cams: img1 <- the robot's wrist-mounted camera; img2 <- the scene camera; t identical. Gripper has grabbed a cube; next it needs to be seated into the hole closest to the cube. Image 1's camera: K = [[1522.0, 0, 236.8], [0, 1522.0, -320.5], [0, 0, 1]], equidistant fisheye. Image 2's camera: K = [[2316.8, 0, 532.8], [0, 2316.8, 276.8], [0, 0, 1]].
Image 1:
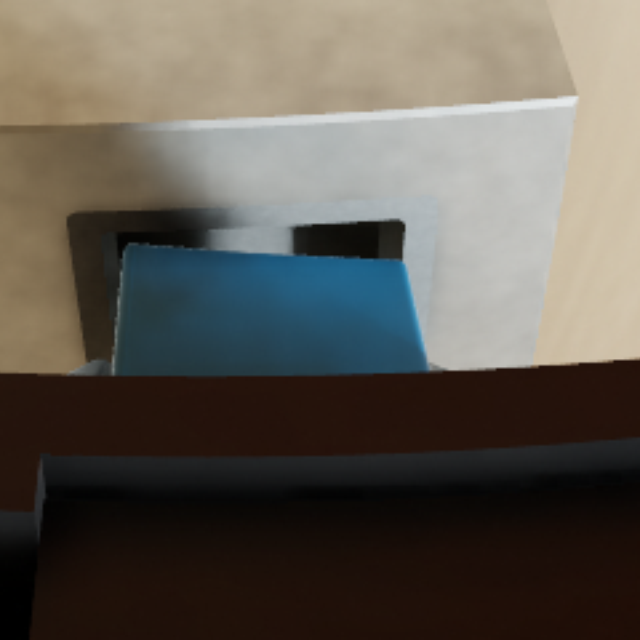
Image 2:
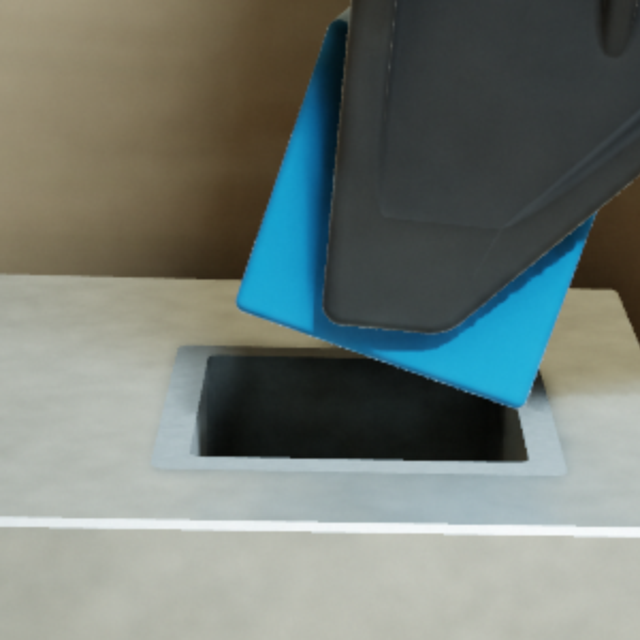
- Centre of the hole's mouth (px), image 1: (255, 321)
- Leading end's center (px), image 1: (253, 361)
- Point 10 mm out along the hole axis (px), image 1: (260, 389)
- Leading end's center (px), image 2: (391, 326)
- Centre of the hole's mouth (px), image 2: (359, 405)
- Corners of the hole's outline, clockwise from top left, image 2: (208, 354), (506, 361), (529, 462), (188, 456)
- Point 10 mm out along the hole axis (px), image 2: (362, 311)
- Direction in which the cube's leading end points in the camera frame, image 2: [-0.34, 0.92, 0.21]
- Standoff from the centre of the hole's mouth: 8.3 mm
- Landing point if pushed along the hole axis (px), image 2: (388, 404)
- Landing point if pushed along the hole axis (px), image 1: (249, 304)
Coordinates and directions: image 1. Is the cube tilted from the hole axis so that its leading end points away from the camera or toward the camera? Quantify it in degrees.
17° away
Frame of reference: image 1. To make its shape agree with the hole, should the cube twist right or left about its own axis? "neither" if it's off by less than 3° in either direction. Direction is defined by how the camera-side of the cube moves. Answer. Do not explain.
Left
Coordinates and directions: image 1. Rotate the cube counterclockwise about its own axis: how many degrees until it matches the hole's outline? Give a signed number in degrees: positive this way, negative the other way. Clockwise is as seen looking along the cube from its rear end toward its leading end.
7
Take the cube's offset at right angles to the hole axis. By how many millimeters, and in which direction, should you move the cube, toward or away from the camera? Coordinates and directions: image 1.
3.0 mm away from the camera
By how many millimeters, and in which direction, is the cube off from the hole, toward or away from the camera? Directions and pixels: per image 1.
3.0 mm toward the camera
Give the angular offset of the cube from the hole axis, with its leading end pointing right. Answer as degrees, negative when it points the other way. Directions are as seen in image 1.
0
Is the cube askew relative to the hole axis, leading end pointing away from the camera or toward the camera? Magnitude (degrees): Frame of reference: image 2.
1° toward
